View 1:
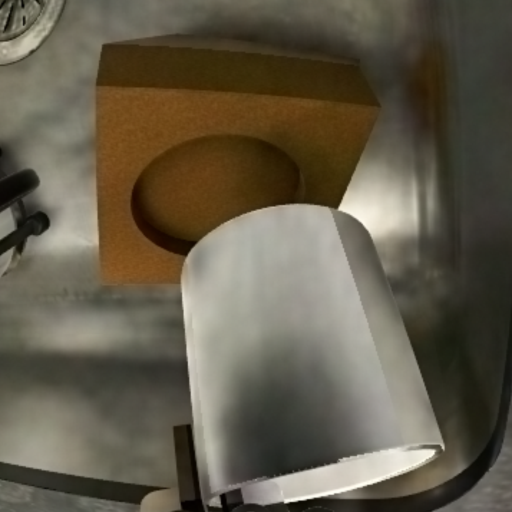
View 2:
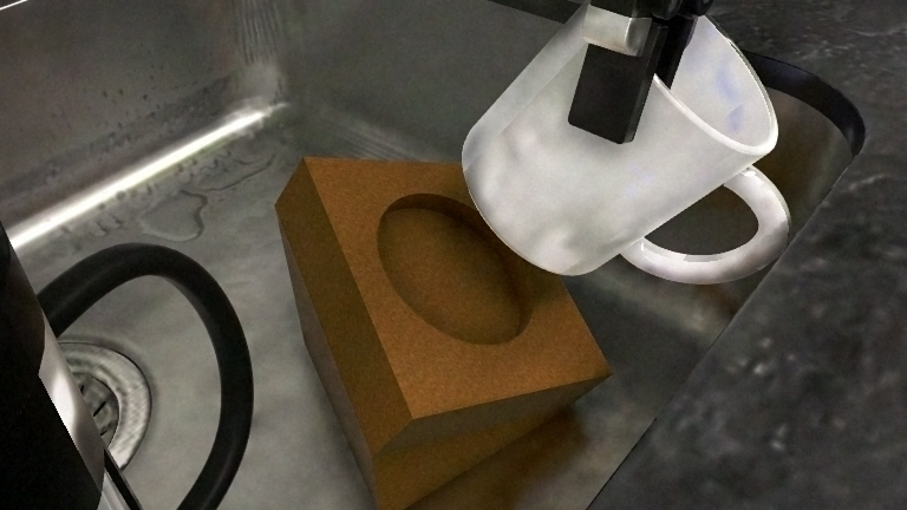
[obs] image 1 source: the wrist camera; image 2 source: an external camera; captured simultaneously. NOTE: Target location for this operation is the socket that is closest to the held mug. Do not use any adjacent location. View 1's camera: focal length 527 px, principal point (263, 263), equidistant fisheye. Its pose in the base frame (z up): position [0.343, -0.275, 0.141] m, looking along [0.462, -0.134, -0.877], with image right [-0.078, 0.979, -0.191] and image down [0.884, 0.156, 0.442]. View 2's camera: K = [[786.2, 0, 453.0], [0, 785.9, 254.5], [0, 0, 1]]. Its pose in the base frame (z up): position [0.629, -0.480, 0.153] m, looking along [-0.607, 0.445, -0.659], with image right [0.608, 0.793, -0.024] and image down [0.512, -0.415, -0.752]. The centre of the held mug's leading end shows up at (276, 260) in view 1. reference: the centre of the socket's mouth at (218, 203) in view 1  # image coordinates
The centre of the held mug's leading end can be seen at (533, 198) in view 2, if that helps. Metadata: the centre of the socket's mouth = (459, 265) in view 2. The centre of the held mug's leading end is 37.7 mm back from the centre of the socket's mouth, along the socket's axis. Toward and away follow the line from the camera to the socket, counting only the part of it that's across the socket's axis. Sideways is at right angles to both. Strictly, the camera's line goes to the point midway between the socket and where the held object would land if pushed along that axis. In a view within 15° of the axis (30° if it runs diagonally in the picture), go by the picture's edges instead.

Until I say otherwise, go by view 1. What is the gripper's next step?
Tilt the held mug's rear end 5° to the near side, pivoting on its leading end. Shift the held mug 19.6 mm left and 0.6 mm to the far side. Then push it straight in.
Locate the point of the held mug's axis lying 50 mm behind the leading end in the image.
(302, 377)
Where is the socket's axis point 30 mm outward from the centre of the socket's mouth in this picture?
(226, 255)
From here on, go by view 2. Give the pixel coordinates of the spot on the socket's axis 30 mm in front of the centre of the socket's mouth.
(497, 223)
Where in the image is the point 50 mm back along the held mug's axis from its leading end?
(617, 125)
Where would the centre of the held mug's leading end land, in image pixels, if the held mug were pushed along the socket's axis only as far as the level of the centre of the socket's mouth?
(484, 251)
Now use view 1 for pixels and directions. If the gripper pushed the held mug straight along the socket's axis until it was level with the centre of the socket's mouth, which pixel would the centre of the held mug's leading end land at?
(261, 194)
